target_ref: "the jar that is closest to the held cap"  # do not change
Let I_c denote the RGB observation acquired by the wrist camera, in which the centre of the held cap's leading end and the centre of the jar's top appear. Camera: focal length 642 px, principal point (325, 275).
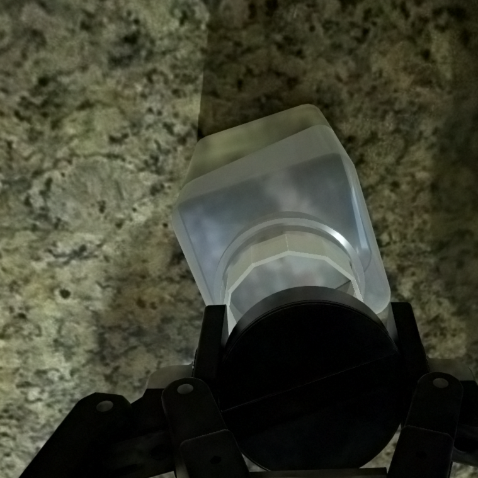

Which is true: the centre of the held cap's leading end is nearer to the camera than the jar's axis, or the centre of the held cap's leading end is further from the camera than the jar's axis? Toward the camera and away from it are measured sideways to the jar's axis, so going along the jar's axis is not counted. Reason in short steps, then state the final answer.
Leading end at (309, 369), jar at (294, 318)
Gap along the axis ≈ 18.6 mm
Pushed straight on, it lands at (304, 339)
Its miss has a component of 22.6 px further from the camera
Scale that way ≈ 2.68 px/mm
Offset = 22.6 / 2.68 = 8.4 mm
Answer: Further

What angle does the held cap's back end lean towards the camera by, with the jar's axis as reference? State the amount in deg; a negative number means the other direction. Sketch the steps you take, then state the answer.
Leading end at (309, 369)
20 mm back along its center line: (313, 396)
If it were straight, that would be at (315, 407)
The difference has a component of 10.5 px nearer to the camera
At about 3.01 px/mm, that's 10.5 / 3.01 = 3.5 mm
Its back end leans asin(3.5 / 20) = 10° that way, so its leading end points further from the camera
Answer: 10

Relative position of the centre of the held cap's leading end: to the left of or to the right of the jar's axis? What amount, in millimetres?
2.1 mm right

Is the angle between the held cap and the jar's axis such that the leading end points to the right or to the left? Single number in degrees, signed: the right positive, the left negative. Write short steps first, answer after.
Leading end at (309, 369)
20 mm back along its center line: (313, 396)
If it were straight, that would be at (315, 407)
The difference has a component of 0.2 px to the left
At about 3.62 px/mm, that's 0.2 / 3.62 = 0.1 mm
Its back end leans asin(0.1 / 20) = 0° that way
Answer: 0

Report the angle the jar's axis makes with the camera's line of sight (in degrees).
28

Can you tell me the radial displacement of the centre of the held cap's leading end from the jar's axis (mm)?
8.7
